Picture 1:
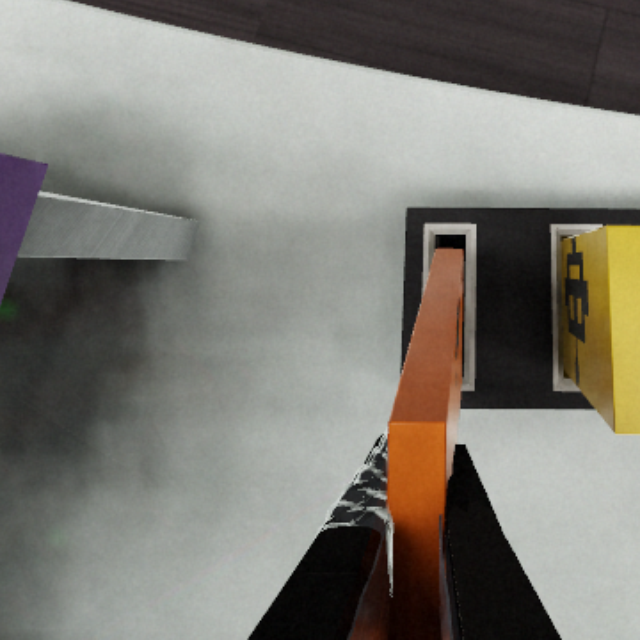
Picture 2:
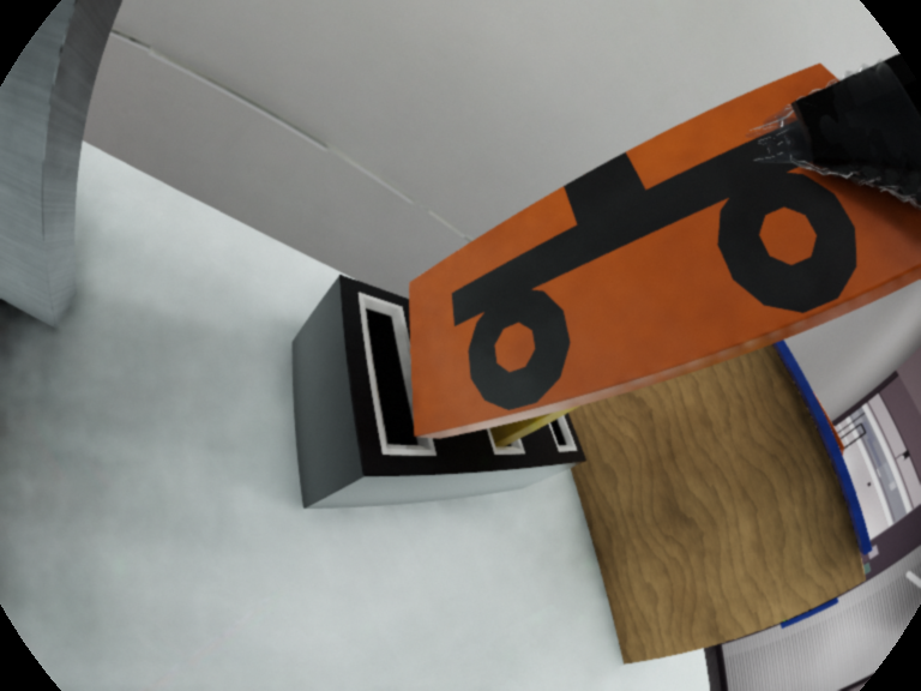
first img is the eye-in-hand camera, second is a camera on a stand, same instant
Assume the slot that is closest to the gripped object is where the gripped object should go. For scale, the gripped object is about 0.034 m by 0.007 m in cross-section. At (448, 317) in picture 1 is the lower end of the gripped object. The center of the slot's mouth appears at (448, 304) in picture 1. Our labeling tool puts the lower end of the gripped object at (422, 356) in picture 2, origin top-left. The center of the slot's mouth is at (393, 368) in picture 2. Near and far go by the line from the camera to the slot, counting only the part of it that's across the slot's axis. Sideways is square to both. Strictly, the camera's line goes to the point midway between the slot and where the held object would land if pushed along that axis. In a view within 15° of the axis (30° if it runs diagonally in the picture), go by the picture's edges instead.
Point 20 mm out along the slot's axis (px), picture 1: (445, 308)
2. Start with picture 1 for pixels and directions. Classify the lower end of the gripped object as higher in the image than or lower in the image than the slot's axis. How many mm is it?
3 mm lower
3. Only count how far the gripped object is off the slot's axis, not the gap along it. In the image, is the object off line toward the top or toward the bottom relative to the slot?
Toward the bottom
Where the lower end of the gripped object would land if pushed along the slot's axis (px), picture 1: (449, 314)
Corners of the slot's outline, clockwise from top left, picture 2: (364, 299), (398, 310), (428, 447), (388, 445)
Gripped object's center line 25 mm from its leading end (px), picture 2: (520, 312)
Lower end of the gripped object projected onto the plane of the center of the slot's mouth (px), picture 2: (396, 378)
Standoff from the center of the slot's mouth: 10 mm
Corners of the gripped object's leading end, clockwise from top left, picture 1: (435, 248), (463, 248), (461, 387), (433, 386)
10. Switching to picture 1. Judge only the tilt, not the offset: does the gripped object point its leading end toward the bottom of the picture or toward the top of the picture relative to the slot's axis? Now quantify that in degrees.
14° up
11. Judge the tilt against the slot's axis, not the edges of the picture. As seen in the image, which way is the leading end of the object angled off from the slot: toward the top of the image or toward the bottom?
top
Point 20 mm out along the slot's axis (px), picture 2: (451, 318)
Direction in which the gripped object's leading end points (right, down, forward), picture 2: [-0.72, 0.31, 0.62]
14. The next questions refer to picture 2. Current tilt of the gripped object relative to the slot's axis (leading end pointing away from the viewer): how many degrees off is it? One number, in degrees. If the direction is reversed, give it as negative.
9
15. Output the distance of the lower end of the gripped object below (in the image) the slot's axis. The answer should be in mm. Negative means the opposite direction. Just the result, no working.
2
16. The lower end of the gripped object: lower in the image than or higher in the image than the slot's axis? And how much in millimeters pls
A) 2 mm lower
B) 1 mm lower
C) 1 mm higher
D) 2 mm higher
A
